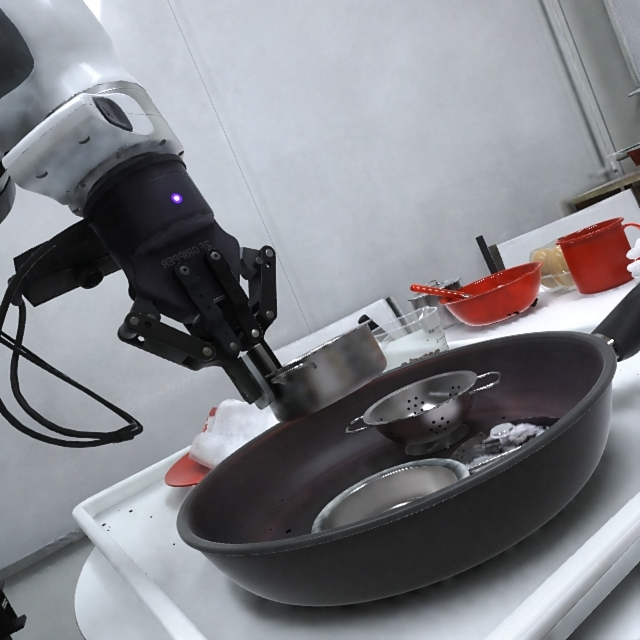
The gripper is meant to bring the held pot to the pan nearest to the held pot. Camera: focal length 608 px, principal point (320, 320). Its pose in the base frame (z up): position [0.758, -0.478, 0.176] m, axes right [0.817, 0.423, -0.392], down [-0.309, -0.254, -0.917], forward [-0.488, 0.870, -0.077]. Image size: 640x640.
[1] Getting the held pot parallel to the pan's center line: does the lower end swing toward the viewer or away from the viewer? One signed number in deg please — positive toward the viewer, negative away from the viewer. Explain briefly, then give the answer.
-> If it were straight, the held pot would be seen about 79° from end-on
It's seen about 84° from end-on
Its top leans 84 - 79 = 5° away from the viewer, so its lower end points toward the viewer
So: -5
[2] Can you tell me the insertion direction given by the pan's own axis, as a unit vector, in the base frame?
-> [0.00, 0.00, -1.00]
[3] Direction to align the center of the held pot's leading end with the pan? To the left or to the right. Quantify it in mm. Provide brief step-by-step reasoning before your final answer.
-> Lower end at (334, 395), pan at (383, 418)
Gap along the axis ≈ 26.3 mm
Pushed straight in, it lands at (349, 428)
Its miss has a component of 35.2 px to the left
Scale that way ≈ 1.4 px/mm
Offset = 35.2 / 1.4 = 25.1 mm
So: Right, 25.1 mm
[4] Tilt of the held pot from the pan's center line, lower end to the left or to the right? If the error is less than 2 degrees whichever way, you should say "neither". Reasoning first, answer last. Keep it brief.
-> Lower end at (334, 395)
30 mm back along its center line: (315, 358)
If it were straight, that would be at (318, 357)
The difference has a component of 3.5 px to the left
At about 1.39 px/mm, that's 3.5 / 1.39 = 2.5 mm
Its top leans asin(2.5 / 30) = 5° that way, so its lower end points to the right
So: Right
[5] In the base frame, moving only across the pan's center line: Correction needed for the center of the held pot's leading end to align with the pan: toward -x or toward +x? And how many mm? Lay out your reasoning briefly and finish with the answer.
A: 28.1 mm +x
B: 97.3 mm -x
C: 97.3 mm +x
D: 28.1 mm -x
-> Move to the right ≈ 25.2 mm, along [0.87, 0.49, 0.00]
Move away from the viewer ≈ -12.6 mm, along [-0.49, 0.87, 0.00]
x: 25.2 × 0.87 + -12.6 × -0.49 = 28.1 mm
So: A
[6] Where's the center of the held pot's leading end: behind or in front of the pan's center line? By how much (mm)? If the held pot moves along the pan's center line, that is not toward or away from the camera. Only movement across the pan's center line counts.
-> Hard to tell from this view: probably between 4.0 mm behind and 16.0 mm behind. A closer look or another angle would help.
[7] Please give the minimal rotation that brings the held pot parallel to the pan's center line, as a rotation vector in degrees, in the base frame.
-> [3, 7, 0]
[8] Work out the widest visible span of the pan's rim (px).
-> 451 px
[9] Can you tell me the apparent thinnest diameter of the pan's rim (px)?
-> 128 px
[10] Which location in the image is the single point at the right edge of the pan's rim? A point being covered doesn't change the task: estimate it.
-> (578, 335)
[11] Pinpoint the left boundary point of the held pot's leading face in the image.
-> (282, 423)
